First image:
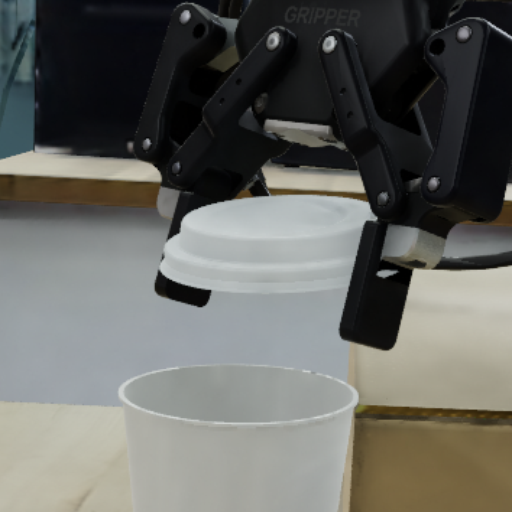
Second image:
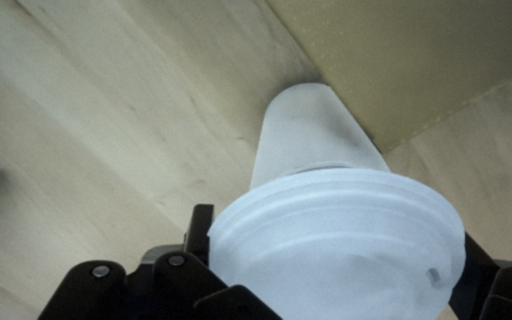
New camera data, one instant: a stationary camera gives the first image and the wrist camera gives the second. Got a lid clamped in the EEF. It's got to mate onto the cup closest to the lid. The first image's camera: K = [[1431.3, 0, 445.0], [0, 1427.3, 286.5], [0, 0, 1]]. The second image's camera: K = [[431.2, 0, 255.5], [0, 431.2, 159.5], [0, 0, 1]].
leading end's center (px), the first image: (286, 260)
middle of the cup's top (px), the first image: (239, 391)
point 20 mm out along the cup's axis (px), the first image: (241, 330)
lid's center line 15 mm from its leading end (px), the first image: (284, 216)
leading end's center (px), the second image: (330, 260)
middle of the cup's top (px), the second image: (326, 232)
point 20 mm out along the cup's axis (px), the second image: (332, 268)
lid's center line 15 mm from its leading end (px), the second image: (336, 302)
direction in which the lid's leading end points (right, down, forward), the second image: [0.02, -0.67, 0.74]
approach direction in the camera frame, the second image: [0.01, -0.58, 0.81]
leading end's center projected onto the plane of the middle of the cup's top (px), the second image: (318, 184)
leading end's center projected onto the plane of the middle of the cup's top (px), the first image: (282, 374)
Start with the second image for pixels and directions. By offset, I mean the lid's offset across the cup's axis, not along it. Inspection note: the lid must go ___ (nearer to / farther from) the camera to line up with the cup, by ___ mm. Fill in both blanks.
Farther from, 27.9 mm
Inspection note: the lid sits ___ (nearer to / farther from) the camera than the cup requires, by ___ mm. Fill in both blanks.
Nearer to, 27.9 mm
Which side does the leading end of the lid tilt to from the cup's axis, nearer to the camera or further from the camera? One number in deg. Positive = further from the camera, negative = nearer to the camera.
-6
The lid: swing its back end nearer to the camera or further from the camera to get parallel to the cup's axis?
nearer
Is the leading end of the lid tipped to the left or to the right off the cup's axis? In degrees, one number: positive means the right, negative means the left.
1
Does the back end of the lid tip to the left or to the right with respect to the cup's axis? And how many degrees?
left, 1°
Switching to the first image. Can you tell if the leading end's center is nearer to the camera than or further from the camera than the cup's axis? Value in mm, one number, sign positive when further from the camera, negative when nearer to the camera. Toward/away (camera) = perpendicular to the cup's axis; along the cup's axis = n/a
24.3
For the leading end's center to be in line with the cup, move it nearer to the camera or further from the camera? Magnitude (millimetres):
nearer, 24.3 mm
